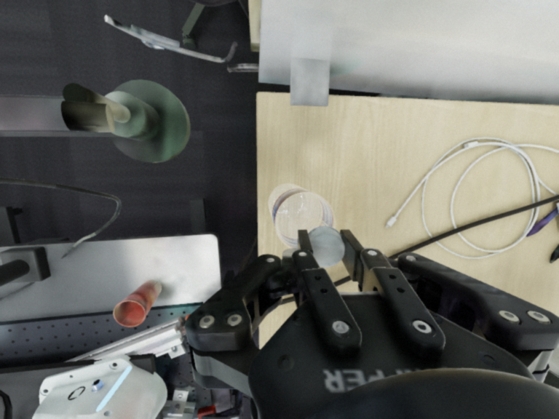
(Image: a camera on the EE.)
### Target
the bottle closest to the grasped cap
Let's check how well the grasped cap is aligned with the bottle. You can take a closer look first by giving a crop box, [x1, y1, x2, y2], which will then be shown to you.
[280, 210, 380, 310]
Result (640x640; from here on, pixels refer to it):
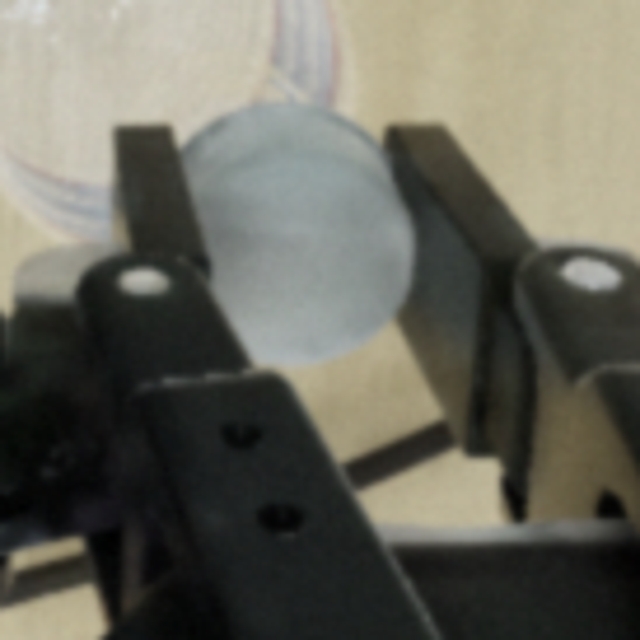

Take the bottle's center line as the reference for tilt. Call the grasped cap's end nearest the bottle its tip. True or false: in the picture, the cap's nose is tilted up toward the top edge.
True

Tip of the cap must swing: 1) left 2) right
1

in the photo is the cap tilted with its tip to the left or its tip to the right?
right

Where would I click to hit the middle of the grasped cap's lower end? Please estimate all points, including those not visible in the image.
[277, 214]

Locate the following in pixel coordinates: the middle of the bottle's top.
[240, 168]

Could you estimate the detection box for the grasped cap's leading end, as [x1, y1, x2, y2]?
[154, 100, 401, 323]

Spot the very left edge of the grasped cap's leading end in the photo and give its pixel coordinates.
[154, 212]

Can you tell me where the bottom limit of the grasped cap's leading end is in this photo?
[270, 323]

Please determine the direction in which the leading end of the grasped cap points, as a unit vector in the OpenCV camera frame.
[0.02, -0.30, 0.95]

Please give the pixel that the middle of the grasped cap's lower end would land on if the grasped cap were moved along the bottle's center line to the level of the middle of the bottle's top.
[237, 169]
